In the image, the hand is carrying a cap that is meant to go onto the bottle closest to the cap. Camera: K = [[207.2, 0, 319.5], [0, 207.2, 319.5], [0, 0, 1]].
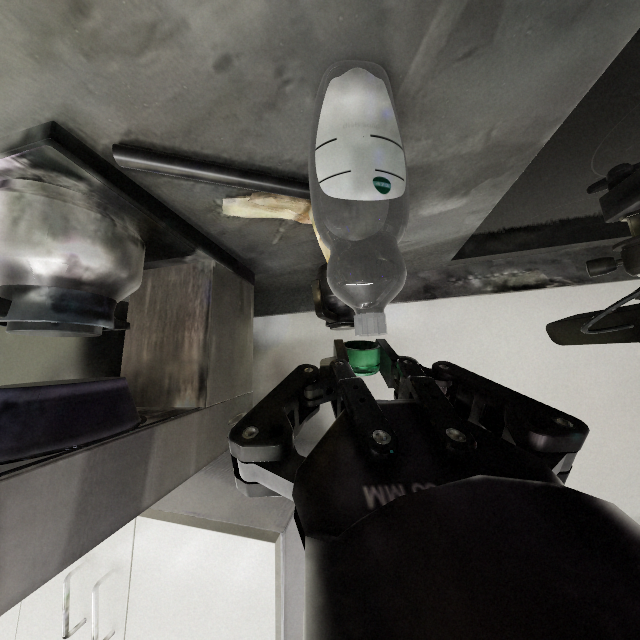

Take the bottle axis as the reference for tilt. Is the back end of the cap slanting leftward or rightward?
It slants leftward.
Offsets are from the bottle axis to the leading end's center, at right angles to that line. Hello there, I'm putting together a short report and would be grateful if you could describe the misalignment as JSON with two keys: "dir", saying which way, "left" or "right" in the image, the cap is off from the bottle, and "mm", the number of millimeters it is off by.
{"dir": "left", "mm": 9}
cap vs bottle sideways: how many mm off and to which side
9 mm, left
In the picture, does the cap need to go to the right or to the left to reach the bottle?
It needs to go to the right.
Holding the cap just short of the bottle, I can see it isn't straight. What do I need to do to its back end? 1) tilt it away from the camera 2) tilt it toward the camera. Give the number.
2
